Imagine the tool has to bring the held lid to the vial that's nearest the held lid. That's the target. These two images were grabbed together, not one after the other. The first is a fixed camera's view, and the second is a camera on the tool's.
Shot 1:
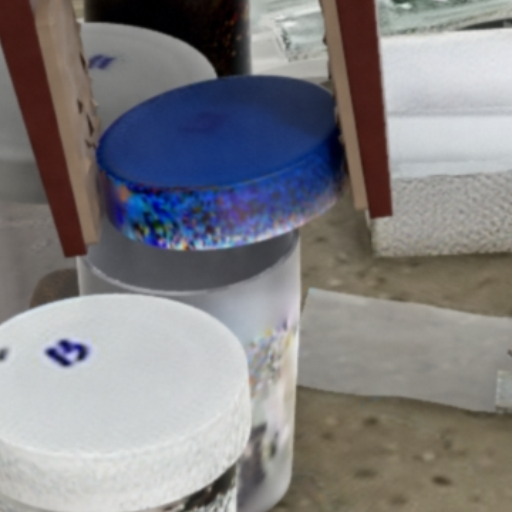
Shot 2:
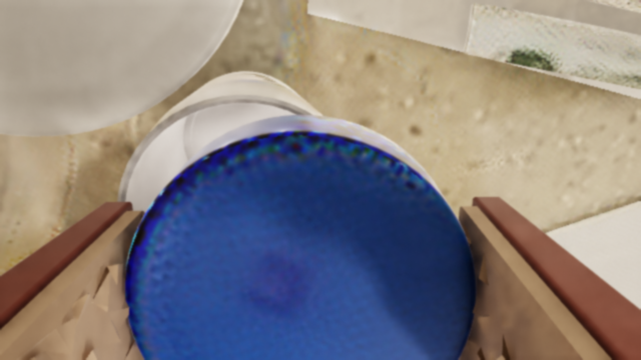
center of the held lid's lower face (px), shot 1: [230, 187]
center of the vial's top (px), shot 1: [187, 233]
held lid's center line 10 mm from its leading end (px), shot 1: [219, 132]
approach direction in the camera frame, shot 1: [0.03, 0.86, 0.52]
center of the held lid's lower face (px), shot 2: [303, 265]
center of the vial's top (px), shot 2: [245, 218]
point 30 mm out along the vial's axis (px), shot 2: [243, 345]
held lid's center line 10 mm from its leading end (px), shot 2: [300, 304]
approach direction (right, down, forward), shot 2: [-0.13, -0.32, 0.94]
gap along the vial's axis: 10 mm
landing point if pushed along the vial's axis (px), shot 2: [296, 233]
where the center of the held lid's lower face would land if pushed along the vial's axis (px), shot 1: [232, 242]
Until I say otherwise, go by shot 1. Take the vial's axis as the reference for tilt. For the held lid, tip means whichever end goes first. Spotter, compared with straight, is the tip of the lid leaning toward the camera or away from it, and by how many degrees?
Toward the camera, 3°
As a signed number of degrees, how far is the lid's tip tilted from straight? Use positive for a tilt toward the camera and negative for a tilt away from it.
+3°
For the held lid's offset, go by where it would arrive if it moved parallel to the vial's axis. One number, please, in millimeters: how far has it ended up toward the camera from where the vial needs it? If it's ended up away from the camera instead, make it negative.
+3 mm
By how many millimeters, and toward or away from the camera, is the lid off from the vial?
3 mm toward the camera.
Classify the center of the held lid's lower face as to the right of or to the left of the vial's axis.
right
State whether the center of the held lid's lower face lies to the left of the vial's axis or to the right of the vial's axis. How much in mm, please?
right, 7 mm
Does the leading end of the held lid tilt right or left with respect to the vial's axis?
right
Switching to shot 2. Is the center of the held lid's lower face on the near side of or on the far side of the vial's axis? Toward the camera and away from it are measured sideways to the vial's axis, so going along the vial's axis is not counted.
far side
